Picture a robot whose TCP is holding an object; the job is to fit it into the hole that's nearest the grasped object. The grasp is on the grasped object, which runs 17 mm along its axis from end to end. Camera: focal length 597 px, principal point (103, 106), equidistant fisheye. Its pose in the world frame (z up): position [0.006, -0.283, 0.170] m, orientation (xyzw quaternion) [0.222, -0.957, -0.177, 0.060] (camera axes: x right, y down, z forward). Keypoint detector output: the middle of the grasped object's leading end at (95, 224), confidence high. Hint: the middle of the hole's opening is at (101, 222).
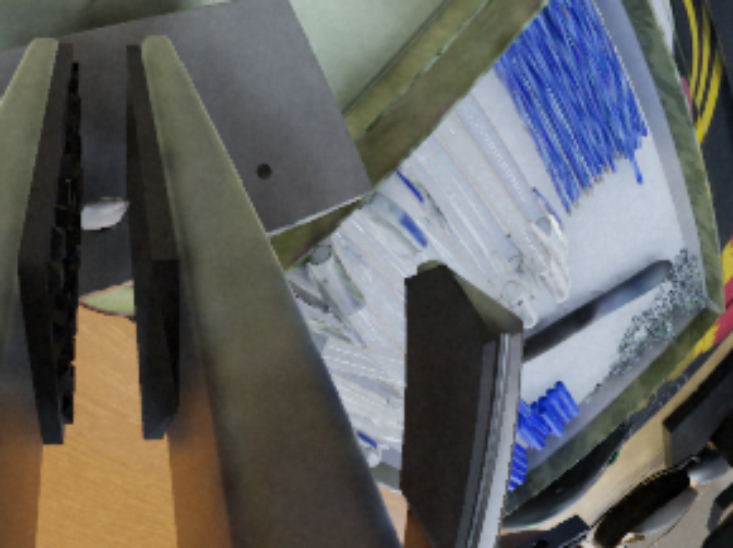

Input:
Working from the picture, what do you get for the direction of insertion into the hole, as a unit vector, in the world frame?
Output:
[-0.20, 0.66, -0.73]

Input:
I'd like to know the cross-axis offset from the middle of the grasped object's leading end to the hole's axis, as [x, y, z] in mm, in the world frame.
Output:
[-1.1, -1.2, -0.8]

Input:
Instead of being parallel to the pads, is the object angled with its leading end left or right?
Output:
left

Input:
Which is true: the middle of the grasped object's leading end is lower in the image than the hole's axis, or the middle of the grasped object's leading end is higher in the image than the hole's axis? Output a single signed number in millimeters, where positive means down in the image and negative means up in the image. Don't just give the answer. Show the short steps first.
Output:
Leading end at (95, 224), hole at (101, 222)
Gap along the axis ≈ 3.7 mm
Pushed straight in, it lands at (92, 228)
Its miss has a component of 5.4 px down in the image
Scale that way ≈ 5.64 px/mm
Offset = 5.4 / 5.64 = 1.0 mm
Answer: 1.0

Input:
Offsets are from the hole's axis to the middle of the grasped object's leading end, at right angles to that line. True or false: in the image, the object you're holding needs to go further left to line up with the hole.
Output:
False

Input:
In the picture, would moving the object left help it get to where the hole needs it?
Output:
No
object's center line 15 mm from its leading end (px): (106, 205)
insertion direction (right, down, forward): [-0.14, 0.37, 0.92]
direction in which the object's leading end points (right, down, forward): [-0.12, 0.37, 0.92]
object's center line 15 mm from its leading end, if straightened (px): (108, 205)
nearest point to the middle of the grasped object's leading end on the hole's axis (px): (104, 218)
